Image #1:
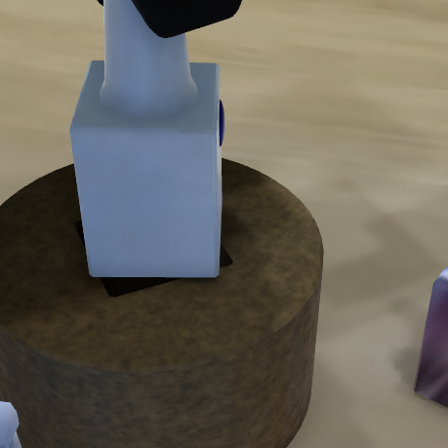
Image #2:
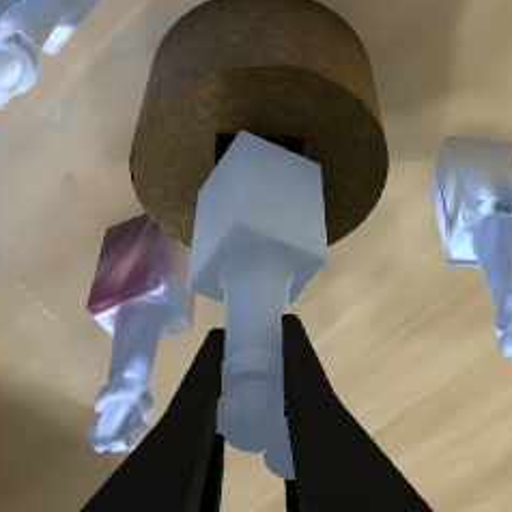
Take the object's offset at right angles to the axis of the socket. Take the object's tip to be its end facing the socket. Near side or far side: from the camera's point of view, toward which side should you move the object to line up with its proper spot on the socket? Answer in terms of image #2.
Near side

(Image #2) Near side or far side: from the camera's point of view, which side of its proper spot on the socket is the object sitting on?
Far side

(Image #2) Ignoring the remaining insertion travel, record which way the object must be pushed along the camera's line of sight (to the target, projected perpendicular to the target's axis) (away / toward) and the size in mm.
Toward, 1.5 mm

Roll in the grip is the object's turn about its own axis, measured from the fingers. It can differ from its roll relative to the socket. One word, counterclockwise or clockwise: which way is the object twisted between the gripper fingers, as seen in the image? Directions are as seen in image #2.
clockwise

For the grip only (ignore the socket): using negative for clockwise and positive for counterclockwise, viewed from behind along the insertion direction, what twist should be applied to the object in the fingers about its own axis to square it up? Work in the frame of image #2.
30°

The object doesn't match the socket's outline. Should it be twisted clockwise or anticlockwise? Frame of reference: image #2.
anticlockwise
